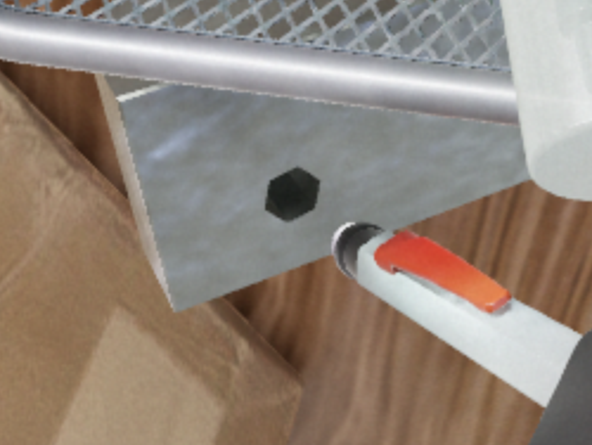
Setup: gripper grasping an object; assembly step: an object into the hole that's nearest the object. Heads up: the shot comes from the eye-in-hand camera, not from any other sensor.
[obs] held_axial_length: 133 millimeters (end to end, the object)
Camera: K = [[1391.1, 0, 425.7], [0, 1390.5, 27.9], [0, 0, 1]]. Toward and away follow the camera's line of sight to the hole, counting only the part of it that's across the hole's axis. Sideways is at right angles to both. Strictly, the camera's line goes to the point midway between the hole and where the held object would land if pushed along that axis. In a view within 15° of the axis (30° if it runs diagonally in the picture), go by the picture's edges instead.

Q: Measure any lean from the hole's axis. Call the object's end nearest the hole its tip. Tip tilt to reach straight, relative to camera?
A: 14.0° toward the camera.
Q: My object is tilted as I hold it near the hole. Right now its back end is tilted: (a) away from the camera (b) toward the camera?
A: b
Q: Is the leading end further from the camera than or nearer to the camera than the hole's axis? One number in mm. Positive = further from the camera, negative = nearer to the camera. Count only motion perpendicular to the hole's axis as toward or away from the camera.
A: -5.0
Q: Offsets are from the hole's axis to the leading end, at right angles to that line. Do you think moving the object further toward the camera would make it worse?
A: Yes
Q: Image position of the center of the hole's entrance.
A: (292, 194)
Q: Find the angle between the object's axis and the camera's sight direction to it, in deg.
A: 24.4
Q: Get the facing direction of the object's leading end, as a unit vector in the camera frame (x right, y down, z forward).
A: [-0.40, -0.07, 0.91]
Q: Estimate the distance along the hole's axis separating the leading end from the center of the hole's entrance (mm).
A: 26.2
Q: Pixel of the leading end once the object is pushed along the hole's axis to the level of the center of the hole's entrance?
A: (289, 163)
